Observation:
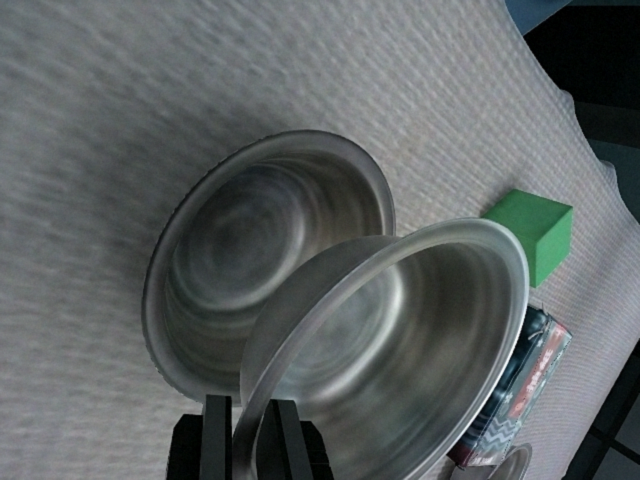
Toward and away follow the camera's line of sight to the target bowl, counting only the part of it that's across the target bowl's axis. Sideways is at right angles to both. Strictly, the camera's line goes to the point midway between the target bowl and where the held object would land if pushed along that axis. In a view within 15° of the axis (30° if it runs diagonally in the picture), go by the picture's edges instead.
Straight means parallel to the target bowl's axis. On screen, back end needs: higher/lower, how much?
Higher, 5°
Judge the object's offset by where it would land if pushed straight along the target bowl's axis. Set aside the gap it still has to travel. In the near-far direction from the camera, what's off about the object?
It's too far from the camera.
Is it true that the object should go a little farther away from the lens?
No
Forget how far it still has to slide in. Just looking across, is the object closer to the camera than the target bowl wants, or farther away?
farther away
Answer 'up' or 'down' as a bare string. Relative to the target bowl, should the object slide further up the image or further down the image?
up
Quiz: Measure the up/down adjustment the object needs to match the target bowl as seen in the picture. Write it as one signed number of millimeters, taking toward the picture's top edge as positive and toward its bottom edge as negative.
+5.9 mm
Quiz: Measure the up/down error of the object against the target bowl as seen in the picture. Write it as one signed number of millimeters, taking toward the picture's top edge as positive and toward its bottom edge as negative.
-5.9 mm
